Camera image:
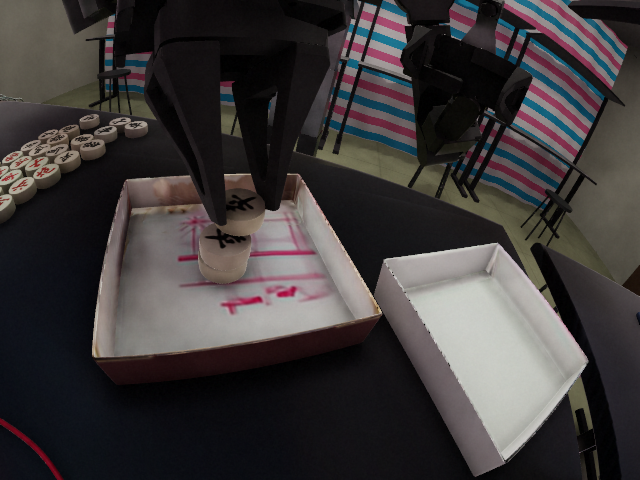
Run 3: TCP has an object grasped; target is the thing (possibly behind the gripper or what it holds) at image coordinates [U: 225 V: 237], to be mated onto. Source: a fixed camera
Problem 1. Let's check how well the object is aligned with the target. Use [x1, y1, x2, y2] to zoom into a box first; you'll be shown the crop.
[170, 180, 300, 310]
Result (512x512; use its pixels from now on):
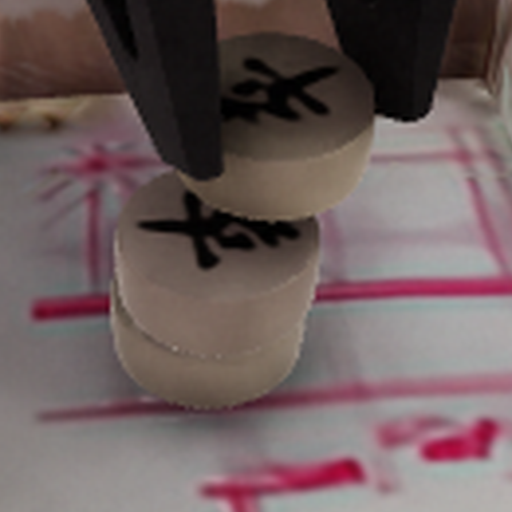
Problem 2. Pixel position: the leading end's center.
[270, 152]
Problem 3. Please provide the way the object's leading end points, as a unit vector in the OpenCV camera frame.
[-0.25, 0.69, 0.68]
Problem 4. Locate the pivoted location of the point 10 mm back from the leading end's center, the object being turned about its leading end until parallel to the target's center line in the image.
[275, 90]
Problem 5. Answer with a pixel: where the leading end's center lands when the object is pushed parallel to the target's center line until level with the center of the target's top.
[268, 172]
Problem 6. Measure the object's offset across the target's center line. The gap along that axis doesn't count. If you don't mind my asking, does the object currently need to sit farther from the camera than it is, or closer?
closer
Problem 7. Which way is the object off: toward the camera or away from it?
Away from the camera, 11 mm.
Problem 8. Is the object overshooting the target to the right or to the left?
right
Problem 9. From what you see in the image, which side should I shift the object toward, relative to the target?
The left
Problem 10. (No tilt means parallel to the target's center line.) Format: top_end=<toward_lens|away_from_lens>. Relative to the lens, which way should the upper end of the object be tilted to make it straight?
top_end=away_from_lens
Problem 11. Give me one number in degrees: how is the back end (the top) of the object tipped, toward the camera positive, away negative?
+4°
